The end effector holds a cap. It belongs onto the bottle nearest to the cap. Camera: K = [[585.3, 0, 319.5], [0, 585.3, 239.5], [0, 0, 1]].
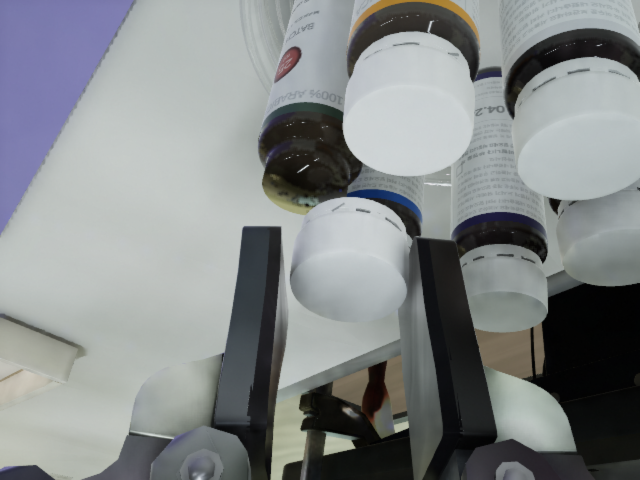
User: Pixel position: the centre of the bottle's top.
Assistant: (304, 189)

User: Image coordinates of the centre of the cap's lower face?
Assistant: (353, 234)

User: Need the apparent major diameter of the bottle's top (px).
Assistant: 86 px

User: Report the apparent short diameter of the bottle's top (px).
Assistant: 53 px

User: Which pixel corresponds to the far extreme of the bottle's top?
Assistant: (301, 215)

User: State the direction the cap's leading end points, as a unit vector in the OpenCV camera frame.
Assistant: [0.11, -0.74, 0.66]

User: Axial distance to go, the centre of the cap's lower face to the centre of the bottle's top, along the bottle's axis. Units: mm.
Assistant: 12.5 mm

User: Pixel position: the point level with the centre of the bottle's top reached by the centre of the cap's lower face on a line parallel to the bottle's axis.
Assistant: (359, 185)

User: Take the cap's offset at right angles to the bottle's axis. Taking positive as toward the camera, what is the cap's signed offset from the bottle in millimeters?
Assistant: +4.3 mm

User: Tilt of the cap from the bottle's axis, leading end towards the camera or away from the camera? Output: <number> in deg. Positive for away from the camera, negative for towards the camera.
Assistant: 8

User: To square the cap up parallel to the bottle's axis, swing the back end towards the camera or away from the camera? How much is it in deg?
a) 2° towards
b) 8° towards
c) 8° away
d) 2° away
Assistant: c
